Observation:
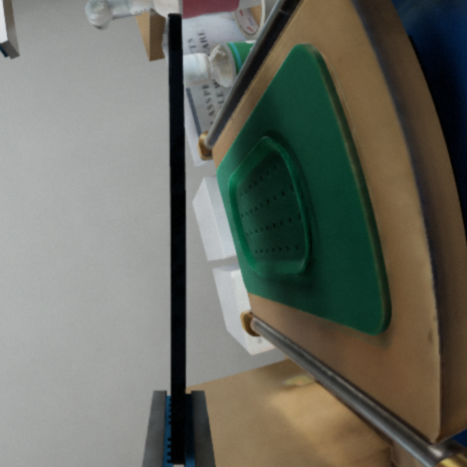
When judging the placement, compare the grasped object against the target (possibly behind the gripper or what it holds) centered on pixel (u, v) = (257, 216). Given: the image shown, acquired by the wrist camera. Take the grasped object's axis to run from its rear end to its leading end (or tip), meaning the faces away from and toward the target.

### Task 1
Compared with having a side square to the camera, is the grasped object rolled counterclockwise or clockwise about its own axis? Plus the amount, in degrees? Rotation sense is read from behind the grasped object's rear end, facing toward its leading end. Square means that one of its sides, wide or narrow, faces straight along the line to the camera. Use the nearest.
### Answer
3° counterclockwise

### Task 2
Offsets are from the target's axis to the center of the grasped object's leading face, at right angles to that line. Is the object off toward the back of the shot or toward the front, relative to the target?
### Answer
Toward the front

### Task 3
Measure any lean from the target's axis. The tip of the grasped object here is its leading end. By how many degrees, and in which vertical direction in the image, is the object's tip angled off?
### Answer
14° down

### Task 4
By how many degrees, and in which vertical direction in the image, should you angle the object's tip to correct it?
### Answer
14° up

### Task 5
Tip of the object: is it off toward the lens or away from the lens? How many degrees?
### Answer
Toward the lens, 3°

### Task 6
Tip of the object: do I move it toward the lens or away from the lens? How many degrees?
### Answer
Away from the lens, 3°

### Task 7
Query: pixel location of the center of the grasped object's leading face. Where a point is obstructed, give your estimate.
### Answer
(183, 236)

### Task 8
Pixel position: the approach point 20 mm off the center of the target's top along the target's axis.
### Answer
(215, 226)

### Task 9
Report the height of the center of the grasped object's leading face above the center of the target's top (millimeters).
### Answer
36.1

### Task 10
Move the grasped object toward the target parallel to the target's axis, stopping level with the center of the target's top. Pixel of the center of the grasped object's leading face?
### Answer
(268, 216)

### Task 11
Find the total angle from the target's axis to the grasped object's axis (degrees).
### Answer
15
